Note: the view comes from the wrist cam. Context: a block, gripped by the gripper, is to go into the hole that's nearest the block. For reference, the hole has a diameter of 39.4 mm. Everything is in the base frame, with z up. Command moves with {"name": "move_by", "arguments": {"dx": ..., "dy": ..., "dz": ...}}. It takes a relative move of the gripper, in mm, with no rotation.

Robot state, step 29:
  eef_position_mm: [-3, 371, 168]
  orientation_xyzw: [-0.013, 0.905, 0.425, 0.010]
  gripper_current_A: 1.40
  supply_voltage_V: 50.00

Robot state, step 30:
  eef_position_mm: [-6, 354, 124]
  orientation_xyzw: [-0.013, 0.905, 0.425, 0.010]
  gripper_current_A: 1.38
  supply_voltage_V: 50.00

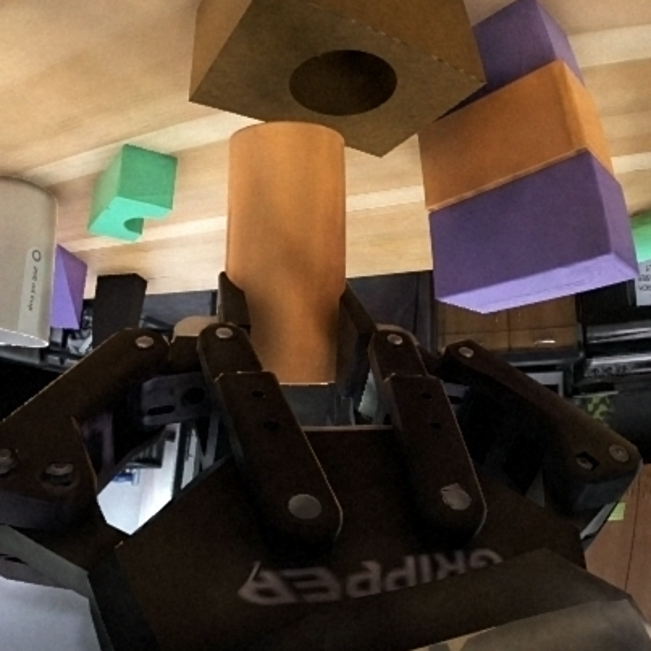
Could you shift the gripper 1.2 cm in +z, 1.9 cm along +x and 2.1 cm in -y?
{"name": "move_by", "arguments": {"dx": 19, "dy": -21, "dz": 12}}

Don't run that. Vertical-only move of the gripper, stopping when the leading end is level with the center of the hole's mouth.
{"name": "move_by", "arguments": {"dx": 0, "dy": 0, "dz": -25}}
